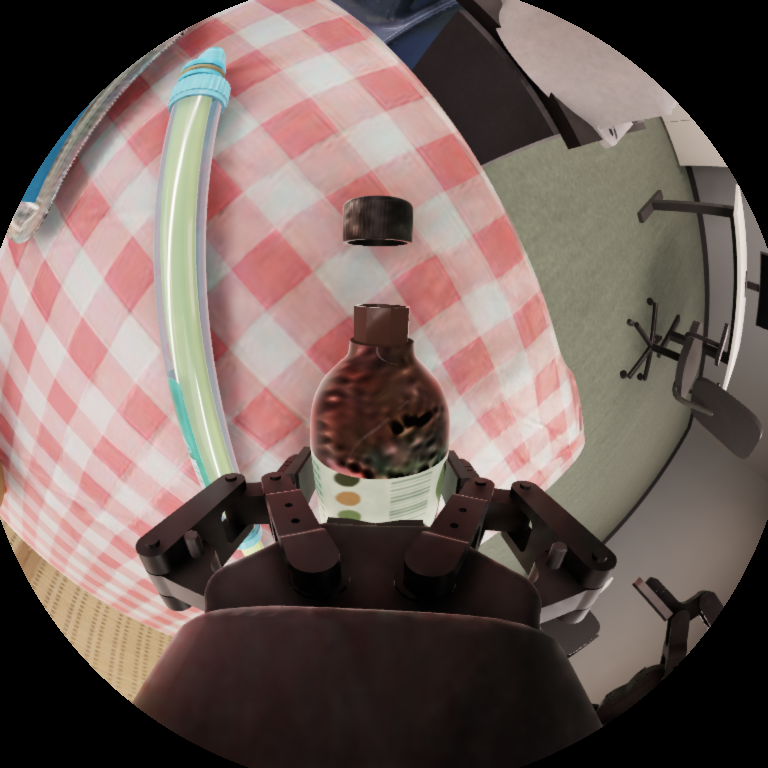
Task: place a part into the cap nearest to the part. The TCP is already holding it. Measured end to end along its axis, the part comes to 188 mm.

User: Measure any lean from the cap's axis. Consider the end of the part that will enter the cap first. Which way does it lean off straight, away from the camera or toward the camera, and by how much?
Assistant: Away from the camera, 2°
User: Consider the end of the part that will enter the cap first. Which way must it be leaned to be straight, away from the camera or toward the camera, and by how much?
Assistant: Toward the camera, 2°
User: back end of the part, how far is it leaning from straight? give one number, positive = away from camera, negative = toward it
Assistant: -2°
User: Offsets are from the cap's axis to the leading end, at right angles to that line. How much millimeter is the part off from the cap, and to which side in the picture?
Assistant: 2.6 mm to the right
